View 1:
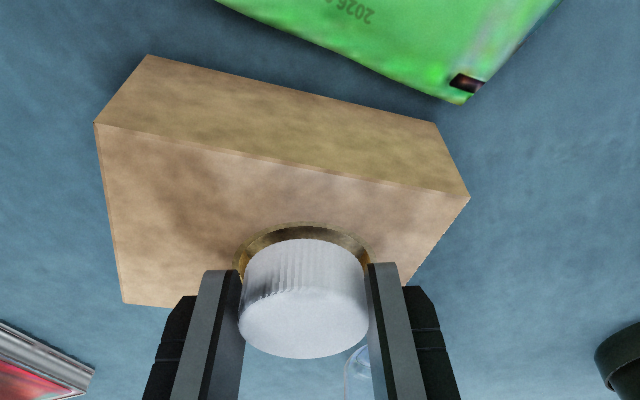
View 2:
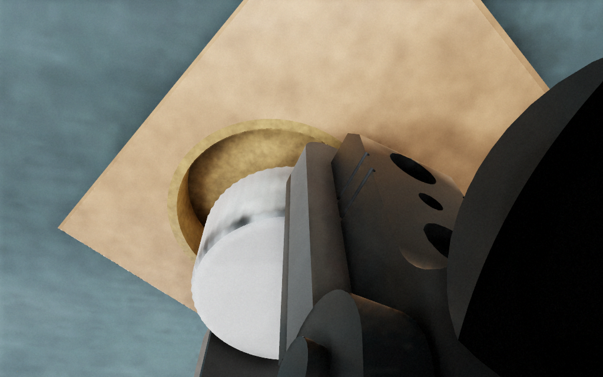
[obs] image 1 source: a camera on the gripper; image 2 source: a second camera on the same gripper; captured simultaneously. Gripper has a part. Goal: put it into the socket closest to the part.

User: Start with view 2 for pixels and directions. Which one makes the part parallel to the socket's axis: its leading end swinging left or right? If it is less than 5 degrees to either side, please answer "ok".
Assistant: ok

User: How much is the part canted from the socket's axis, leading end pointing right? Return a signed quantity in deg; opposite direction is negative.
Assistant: -2

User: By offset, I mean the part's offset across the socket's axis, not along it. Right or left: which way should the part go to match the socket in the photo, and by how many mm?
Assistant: Left, 3.5 mm

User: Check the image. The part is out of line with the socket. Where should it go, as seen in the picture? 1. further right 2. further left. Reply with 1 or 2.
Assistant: 2

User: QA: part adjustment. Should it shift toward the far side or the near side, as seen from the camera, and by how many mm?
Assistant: Near side, 1.4 mm

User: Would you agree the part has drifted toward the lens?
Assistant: No
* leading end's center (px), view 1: (304, 275)
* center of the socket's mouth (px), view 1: (305, 270)
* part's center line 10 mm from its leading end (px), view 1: (304, 307)
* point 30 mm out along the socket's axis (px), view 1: (305, 380)
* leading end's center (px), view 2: (289, 237)
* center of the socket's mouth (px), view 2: (273, 217)
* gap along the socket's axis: 0.42 cm
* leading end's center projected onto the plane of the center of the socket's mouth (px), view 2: (290, 224)
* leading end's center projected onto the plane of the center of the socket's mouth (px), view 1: (304, 262)
